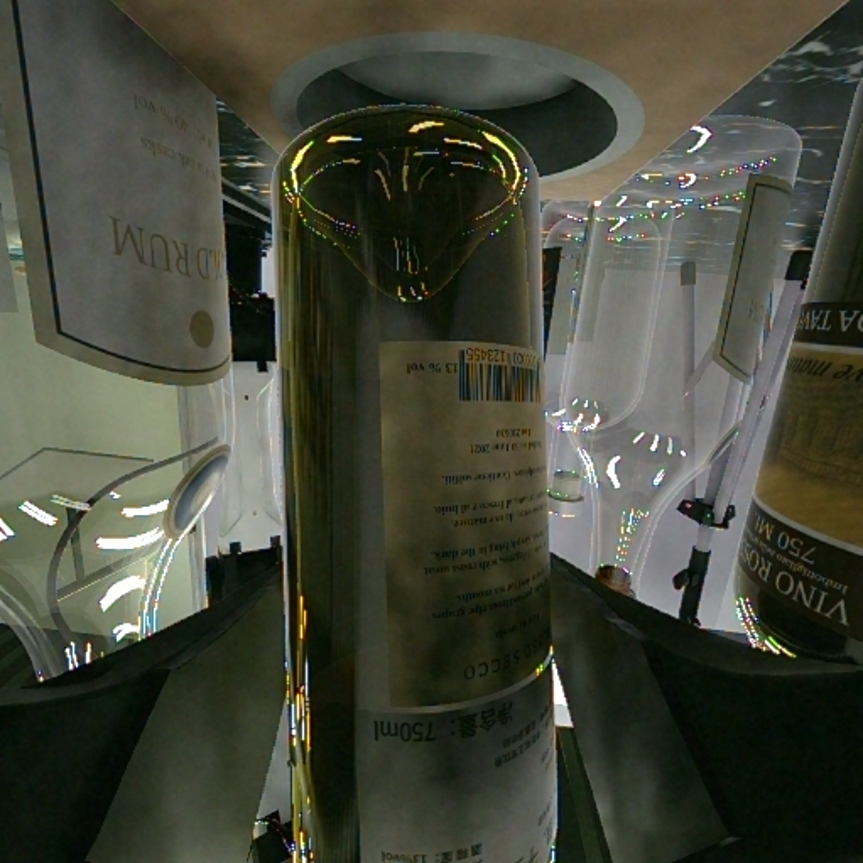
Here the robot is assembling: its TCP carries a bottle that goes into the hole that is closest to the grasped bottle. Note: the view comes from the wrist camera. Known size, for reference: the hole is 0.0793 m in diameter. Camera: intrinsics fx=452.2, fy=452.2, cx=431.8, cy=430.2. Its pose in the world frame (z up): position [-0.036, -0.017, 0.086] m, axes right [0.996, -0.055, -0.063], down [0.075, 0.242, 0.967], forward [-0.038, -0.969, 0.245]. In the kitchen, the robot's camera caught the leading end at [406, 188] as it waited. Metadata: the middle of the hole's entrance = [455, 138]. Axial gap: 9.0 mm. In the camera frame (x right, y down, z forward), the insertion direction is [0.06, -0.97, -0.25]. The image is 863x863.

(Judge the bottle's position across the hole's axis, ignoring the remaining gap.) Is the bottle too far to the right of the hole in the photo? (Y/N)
N
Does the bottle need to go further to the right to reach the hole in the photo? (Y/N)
Y
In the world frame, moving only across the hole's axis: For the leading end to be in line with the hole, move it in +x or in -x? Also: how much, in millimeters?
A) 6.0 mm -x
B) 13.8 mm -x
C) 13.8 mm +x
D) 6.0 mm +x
C
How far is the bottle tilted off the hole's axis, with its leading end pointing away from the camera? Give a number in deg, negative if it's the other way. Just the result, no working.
+15
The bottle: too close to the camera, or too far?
Too far
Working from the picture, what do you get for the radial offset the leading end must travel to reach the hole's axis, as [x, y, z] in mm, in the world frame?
[13.8, 13.8, 0.0]
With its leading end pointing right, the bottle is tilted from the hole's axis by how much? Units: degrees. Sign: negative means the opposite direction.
-5
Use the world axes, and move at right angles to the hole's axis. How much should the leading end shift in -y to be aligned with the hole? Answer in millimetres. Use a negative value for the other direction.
-13.8
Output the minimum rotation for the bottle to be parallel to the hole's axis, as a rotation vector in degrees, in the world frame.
[14, -6, 0]
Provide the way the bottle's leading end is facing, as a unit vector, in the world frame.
[-0.11, -0.24, -0.96]
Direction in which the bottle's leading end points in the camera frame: [-0.03, -1.00, 0.00]
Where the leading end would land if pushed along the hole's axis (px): [408, 154]
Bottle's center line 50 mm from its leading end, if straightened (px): [399, 358]
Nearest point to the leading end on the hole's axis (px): [452, 176]
